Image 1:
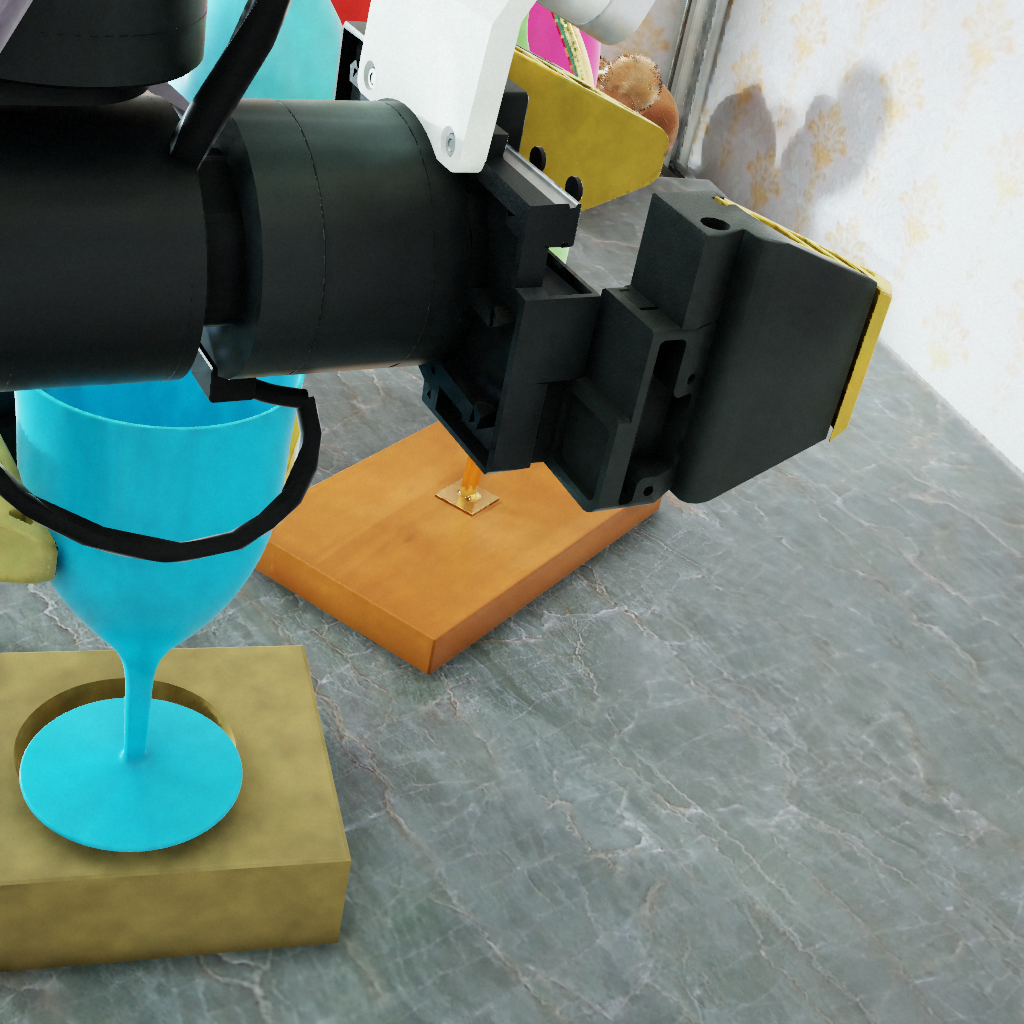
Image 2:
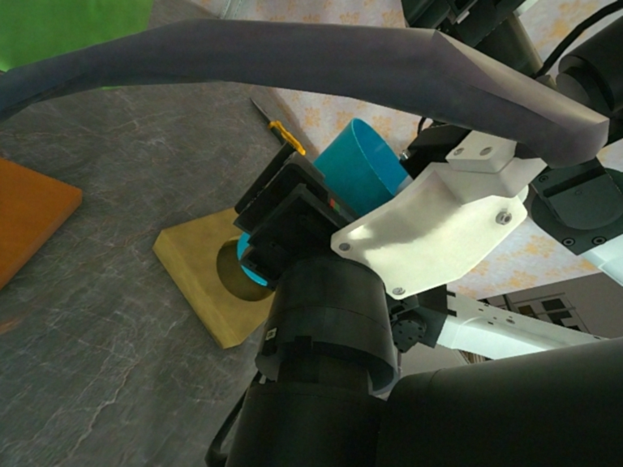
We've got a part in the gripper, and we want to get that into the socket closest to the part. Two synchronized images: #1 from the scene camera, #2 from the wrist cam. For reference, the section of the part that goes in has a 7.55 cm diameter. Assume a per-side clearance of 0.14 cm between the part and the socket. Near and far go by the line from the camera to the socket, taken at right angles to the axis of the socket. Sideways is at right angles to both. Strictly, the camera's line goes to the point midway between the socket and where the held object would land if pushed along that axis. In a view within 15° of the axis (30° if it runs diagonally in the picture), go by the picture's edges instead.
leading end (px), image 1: (133, 772)
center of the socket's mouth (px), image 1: (127, 748)
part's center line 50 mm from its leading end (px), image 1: (140, 662)
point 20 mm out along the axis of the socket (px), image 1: (128, 706)
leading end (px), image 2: (267, 254)
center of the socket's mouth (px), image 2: (251, 266)
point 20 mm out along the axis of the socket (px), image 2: (260, 259)
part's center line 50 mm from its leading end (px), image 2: (293, 236)
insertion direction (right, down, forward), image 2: [-0.66, 0.44, 0.61]
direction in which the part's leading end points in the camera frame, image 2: [-0.66, 0.45, 0.60]
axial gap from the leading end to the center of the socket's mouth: 8.4 mm
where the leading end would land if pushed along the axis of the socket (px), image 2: (263, 257)
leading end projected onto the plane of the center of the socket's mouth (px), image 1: (132, 789)

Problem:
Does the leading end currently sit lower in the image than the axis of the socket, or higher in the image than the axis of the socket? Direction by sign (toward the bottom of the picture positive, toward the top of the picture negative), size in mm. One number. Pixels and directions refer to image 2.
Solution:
-0.1

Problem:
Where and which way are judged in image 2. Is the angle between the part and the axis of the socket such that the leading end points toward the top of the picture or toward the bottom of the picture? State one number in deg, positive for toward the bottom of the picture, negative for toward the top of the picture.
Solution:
1

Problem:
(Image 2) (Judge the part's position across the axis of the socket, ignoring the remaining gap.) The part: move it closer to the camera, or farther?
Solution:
Closer

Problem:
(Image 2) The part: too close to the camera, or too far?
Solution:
Too far

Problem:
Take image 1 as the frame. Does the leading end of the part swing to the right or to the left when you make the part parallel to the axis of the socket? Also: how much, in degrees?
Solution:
right, 1°
